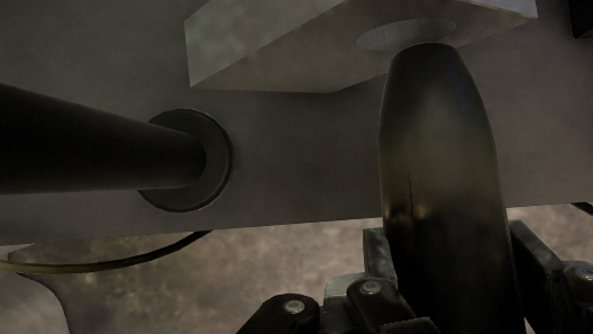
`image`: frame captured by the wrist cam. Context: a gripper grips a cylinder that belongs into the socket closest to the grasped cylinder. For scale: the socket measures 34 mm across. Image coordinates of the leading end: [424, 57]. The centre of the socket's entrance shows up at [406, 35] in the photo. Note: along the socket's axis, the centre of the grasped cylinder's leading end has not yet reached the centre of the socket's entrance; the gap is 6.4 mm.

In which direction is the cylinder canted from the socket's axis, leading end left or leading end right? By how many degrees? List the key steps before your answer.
Leading end at [424, 57]
50 mm back along its center line: [440, 194]
If it were straight, that would be at [445, 197]
The difference has a component of 4.4 px left
At about 3.02 px/mm, that's 4.4 / 3.02 = 1.5 mm
Its rear end leans asin(1.5 / 50) = 2° that way, so its leading end points right
So: 2° right

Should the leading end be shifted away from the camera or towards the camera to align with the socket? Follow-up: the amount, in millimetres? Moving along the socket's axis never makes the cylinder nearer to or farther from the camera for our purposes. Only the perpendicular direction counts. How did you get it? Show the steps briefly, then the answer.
Leading end at [424, 57], socket at [406, 35]
Gap along the axis ≈ 6.4 mm
Pushed straight in, it lands at [421, 40]
Its miss has a component of 7.4 px away from the camera
Scale that way ≈ 0.77 px/mm
Offset = 7.4 / 0.77 = 9.6 mm
So: 9.6 mm towards

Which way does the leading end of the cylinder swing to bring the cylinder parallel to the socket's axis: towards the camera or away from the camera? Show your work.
If it were straight, the cylinder would be seen about 77° from end-on
It's seen about 62° from end-on
Its rear end leans 77 - 62 = 15° towards the camera, so its leading end points away from the camera
So: towards
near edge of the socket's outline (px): [403, 20]
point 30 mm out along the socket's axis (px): [418, 121]
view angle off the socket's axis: 74°
